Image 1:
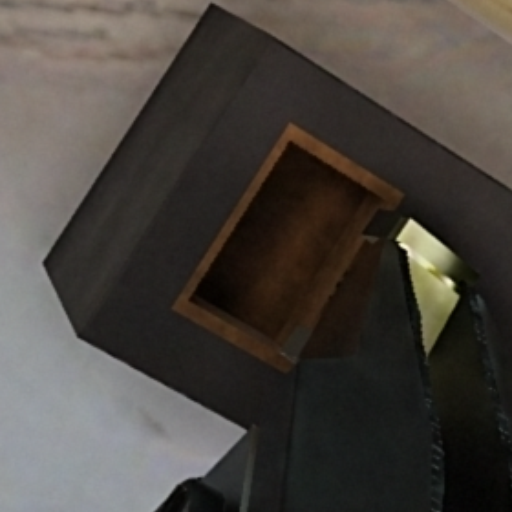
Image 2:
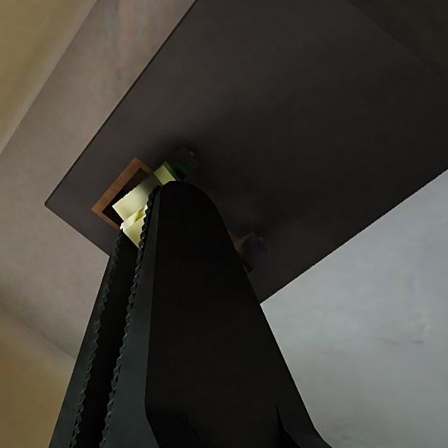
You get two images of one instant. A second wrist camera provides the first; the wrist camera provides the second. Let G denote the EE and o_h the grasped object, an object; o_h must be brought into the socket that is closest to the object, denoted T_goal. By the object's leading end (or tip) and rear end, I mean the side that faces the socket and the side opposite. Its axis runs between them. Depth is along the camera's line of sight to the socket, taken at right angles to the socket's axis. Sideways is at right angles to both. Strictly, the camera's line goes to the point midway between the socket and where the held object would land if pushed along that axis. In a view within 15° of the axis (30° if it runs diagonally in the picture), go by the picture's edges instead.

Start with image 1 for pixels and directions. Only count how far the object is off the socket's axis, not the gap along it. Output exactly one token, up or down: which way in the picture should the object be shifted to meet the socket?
up
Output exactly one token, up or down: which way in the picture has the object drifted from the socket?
down
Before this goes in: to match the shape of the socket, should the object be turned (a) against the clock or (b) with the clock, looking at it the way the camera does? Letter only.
a
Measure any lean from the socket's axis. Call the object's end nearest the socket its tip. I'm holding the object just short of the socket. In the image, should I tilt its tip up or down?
Up
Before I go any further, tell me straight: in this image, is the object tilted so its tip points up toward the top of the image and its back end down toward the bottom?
No
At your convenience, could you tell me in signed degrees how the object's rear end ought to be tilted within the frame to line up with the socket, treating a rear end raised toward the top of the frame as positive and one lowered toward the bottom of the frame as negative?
-9°
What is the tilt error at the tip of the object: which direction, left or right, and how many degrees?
Left, 7°
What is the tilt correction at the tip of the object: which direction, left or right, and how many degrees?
Right, 7°
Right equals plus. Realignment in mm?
-6.7 mm
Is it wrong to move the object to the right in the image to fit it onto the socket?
Yes
